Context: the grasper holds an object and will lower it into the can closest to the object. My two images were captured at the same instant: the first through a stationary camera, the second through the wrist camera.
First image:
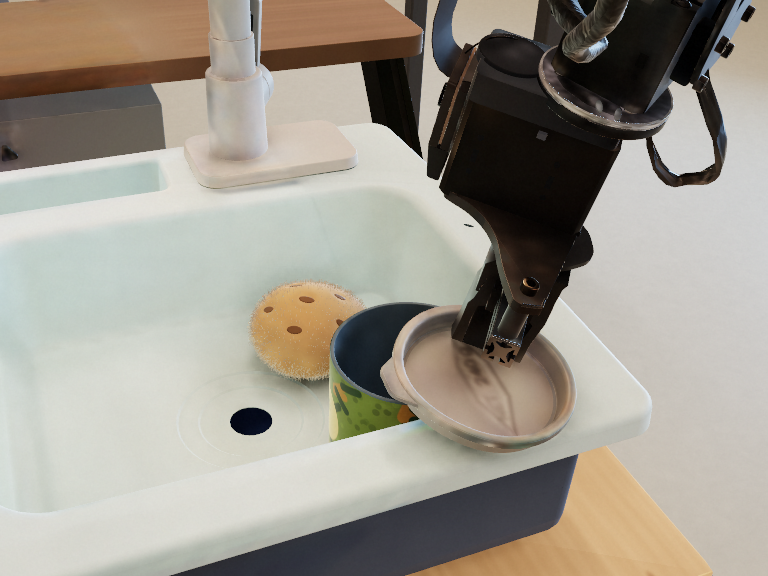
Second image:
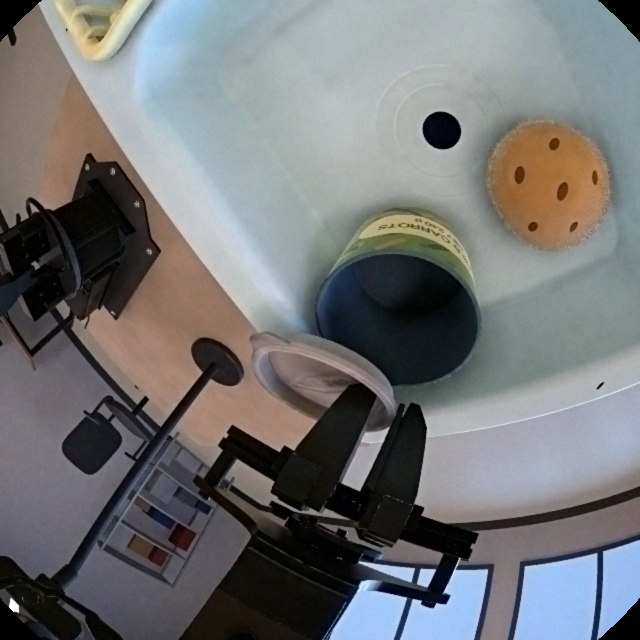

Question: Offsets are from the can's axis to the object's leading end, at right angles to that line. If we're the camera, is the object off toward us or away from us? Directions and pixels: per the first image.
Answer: toward us
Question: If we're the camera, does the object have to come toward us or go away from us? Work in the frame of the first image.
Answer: away from us
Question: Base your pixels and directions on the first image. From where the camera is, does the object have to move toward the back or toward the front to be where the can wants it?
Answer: back
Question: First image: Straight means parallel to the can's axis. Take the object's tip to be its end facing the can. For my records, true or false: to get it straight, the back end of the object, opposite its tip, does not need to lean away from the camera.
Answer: False
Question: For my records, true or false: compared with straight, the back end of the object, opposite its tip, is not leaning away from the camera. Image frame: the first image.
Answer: True
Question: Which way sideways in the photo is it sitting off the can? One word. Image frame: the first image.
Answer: right
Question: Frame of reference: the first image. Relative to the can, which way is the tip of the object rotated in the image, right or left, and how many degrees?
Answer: Left, 12 degrees
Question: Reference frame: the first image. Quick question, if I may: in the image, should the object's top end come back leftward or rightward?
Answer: It should come back 12° leftward.
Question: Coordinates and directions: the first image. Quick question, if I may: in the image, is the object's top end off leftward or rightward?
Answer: It is off 12° rightward.
